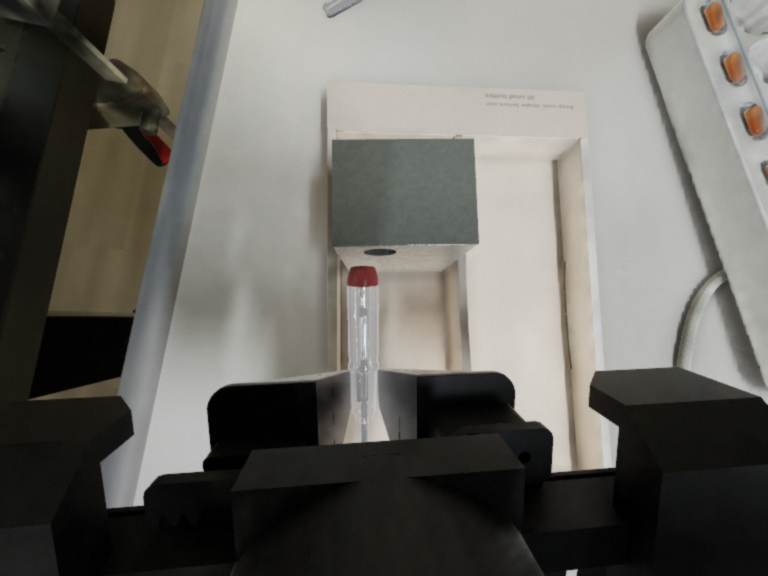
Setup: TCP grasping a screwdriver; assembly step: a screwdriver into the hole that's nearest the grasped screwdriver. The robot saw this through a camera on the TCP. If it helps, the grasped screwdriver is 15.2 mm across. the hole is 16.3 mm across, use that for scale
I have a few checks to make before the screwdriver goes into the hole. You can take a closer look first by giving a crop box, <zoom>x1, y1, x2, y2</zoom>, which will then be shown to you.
<zoom>270, 200, 430, 360</zoom>
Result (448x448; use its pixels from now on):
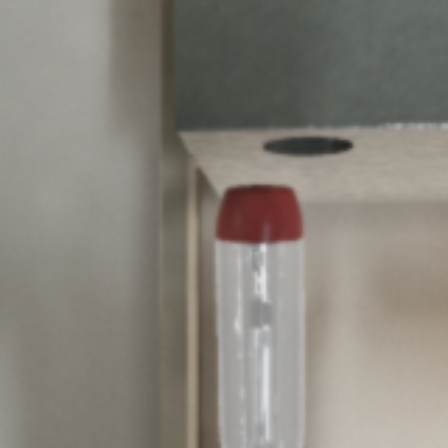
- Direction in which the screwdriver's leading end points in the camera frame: [0.00, -0.99, -0.14]
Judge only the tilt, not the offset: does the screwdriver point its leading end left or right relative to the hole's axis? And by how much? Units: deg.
0°
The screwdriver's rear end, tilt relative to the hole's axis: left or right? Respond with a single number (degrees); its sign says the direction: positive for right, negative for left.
0
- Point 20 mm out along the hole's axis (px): (309, 259)
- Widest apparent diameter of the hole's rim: 92 px
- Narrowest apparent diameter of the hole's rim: 19 px
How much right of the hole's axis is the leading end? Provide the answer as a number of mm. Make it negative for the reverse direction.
-8.6
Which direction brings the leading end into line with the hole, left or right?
Right
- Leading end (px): (259, 186)
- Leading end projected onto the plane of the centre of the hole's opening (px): (258, 140)
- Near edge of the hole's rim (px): (309, 136)
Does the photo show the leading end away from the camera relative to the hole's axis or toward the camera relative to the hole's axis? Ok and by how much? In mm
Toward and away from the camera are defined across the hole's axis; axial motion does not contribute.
Hard to tell from this view: somewhere between 12.0 mm toward and 2.0 mm toward. I'd look again from closer, or from another side.
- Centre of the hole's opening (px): (308, 146)
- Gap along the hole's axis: 8.0 mm
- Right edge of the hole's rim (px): (353, 146)
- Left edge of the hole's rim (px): (262, 147)
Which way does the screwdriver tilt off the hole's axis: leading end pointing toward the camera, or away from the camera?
Toward
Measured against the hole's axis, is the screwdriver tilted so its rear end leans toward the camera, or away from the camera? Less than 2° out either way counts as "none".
Away
